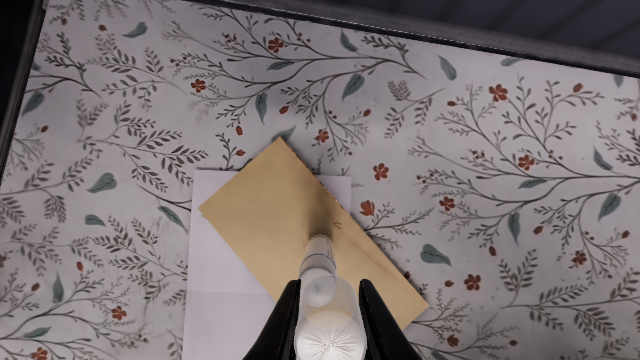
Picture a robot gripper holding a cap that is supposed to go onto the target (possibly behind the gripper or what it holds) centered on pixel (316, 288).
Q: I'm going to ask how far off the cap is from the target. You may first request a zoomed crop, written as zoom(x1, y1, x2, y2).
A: zoom(270, 210, 410, 350)
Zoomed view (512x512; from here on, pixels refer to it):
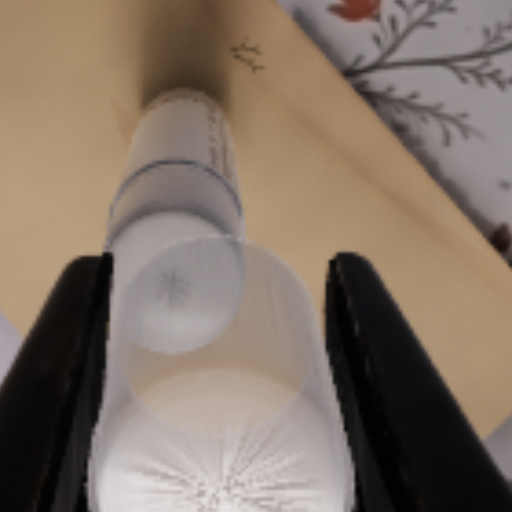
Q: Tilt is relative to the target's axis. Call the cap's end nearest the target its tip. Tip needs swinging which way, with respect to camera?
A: Away from the camera.
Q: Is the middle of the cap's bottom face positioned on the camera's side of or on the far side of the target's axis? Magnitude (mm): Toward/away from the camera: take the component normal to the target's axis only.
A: 4.5 mm to the camera's side
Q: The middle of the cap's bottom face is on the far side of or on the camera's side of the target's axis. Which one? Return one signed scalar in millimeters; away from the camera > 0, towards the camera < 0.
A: -4.5
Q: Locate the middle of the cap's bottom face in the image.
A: [214, 336]
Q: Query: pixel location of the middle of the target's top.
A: [171, 285]
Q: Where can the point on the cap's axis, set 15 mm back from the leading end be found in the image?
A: [218, 420]
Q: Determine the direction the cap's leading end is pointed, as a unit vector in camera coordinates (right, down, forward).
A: [0.02, -0.04, 1.00]
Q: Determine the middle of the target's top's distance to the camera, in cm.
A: 13.9 cm
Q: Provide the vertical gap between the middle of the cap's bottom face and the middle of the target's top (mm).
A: 24.5
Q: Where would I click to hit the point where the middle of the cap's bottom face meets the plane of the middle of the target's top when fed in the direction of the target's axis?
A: [212, 257]
